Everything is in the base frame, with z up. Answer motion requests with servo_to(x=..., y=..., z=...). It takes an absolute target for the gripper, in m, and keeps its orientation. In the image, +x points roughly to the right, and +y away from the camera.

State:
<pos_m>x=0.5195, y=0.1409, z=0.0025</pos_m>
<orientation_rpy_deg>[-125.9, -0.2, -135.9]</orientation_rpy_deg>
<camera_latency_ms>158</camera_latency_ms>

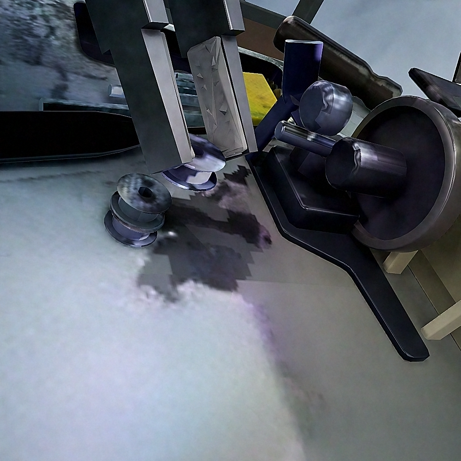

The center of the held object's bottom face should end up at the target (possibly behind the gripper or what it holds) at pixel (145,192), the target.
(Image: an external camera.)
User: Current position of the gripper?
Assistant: x=0.5195, y=0.1409, z=0.0025
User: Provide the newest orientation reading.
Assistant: [-125.9, -0.2, -135.9]
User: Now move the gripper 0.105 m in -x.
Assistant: servo_to(x=0.4145, y=0.1409, z=0.0025)
